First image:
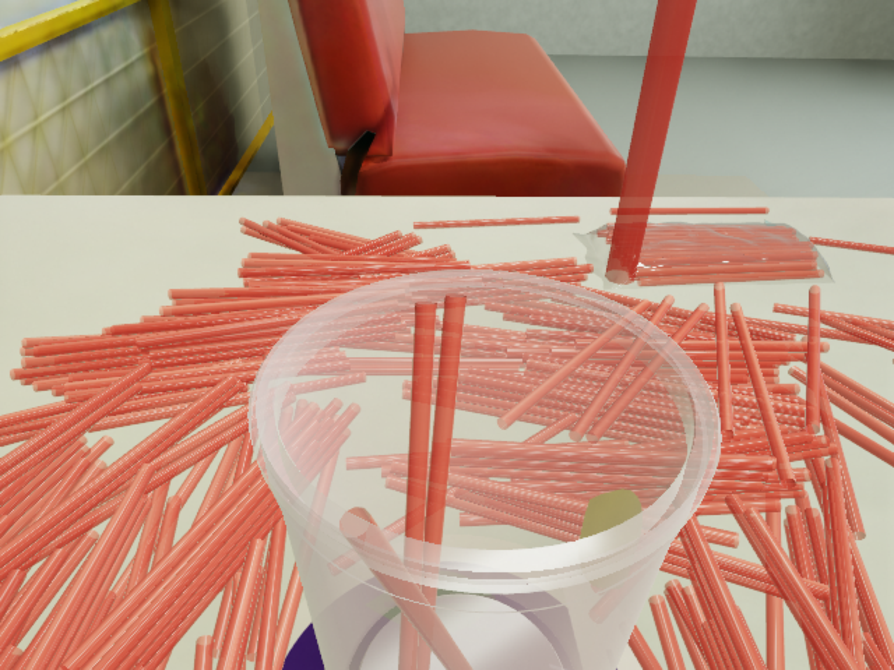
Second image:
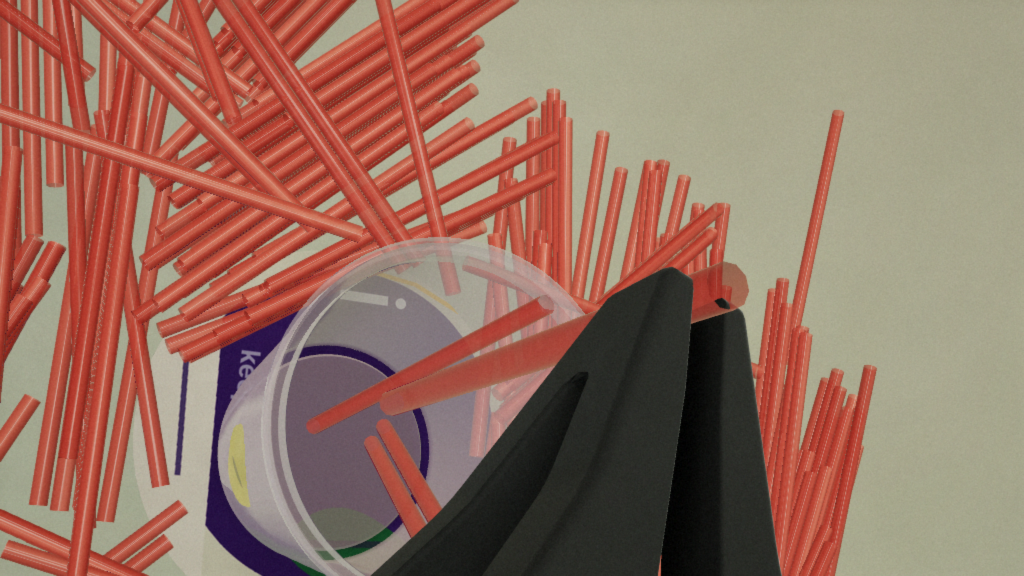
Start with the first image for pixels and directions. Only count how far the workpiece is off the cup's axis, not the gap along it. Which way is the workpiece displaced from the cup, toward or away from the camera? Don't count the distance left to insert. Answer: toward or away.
away
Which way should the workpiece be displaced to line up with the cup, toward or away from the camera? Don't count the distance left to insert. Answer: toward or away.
toward
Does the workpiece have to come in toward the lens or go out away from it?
in
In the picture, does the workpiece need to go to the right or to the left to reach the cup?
It needs to go to the left.
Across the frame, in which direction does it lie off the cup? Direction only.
right
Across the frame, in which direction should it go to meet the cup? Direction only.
left
